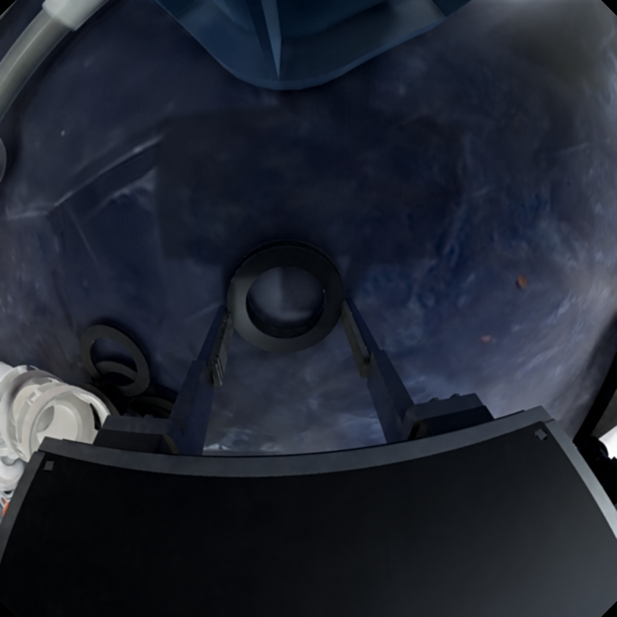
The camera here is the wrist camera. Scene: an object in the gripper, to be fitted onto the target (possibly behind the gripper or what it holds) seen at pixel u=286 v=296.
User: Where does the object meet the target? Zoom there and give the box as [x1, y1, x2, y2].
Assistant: [190, 200, 410, 420]
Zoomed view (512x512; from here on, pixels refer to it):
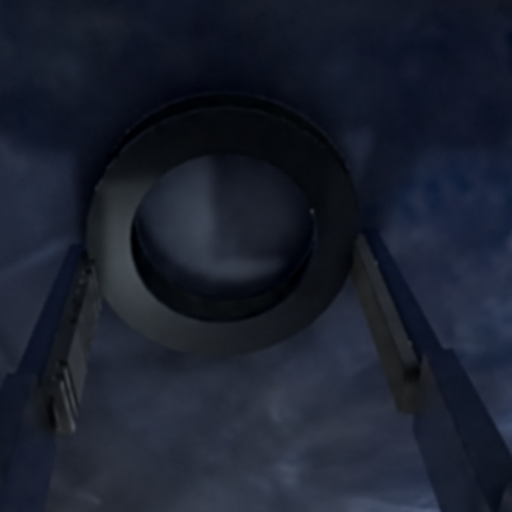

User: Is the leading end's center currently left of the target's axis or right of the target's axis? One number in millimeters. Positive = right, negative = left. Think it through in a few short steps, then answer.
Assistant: Leading end at x=223, y=239, target at x=225, y=224
Gap along the axis ≈ 4.5 mm
Pushed straight on, it lands at x=223, y=230
Its miss has a component of 0.8 px left
Scale that way ≈ 4.1 px/mm
Offset = 0.8 / 4.1 = 0.2 mm
So: -0.2

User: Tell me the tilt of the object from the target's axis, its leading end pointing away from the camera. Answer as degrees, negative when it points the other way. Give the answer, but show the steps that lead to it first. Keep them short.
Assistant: If it were straight, the object would be seen about 27° from end-on
It's seen about 26° from end-on
Its tail end leans 27 - 26 = 1° towards the camera, so its leading end points away from the camera
So: 1

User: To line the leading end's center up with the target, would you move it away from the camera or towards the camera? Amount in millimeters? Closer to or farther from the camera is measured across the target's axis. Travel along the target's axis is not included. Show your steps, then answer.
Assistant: Leading end at x=223, y=239, target at x=225, y=224
Gap along the axis ≈ 4.5 mm
Pushed straight on, it lands at x=223, y=230
Its miss has a component of 6.9 px away from the camera
Scale that way ≈ 3.7 px/mm
Offset = 6.9 / 3.7 = 1.9 mm
So: 1.9 mm towards

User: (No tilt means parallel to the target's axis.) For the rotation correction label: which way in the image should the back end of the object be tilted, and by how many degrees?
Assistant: Left, 5°

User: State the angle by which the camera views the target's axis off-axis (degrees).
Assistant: 26

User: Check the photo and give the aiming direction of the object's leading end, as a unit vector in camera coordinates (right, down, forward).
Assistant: [-0.13, -0.45, 0.88]
